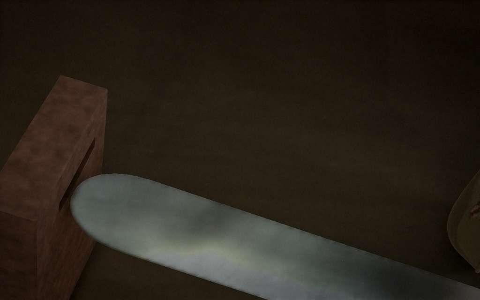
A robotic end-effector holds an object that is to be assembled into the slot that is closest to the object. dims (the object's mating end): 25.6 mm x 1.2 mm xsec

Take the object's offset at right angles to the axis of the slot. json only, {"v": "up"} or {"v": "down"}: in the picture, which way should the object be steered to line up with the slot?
{"v": "up"}

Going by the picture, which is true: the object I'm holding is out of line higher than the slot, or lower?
lower

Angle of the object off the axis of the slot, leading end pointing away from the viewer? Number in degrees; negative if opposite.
-6

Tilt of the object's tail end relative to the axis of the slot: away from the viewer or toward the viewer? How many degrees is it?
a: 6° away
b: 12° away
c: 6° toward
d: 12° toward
a

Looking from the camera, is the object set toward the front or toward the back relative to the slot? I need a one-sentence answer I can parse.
It is set toward the front.
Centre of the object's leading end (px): (72, 194)
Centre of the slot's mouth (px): (77, 173)
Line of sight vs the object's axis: 83°
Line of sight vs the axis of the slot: 77°
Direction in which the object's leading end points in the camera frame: [-0.95, -0.32, -0.05]
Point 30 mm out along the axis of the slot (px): (173, 203)
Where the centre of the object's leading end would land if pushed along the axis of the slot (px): (68, 192)
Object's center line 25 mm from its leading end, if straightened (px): (153, 219)
